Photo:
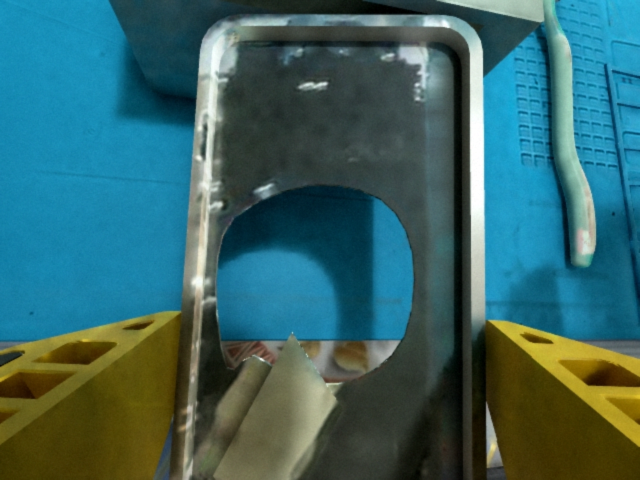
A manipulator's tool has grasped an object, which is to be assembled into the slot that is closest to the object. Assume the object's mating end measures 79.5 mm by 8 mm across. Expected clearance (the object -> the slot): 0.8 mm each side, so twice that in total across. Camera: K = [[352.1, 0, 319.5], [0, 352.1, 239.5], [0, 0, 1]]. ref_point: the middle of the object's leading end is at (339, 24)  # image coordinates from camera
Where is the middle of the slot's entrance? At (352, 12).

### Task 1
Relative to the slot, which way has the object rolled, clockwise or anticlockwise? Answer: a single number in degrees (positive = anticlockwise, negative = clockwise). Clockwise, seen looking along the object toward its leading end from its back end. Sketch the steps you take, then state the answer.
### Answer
Across its leading end, its midline runs from (226, 24) to (456, 25)
Matched to the slot, that would run from (221, 3) to (445, 42)
So it's rolled about 13° anticlockwise
=> 13
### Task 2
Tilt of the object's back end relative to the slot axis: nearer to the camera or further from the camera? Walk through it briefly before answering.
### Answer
If it were straight, the object would be seen about 49° from end-on
It's seen about 53° from end-on
Its back end leans 53 - 49 = 4° further from the camera, so its leading end points nearer to the camera
=> Further
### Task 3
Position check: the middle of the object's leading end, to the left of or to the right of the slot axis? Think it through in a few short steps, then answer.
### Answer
Leading end at (339, 24), slot at (352, 12)
Gap along the axis ≈ 4.2 mm
Pushed straight in, it lands at (340, 12)
Its miss has a component of 12.6 px to the left
Scale that way ≈ 3.37 px/mm
Offset = 12.6 / 3.37 = 3.7 mm
=> Left
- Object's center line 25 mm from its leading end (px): (337, 105)
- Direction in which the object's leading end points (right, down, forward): [0.04, -0.99, 0.10]
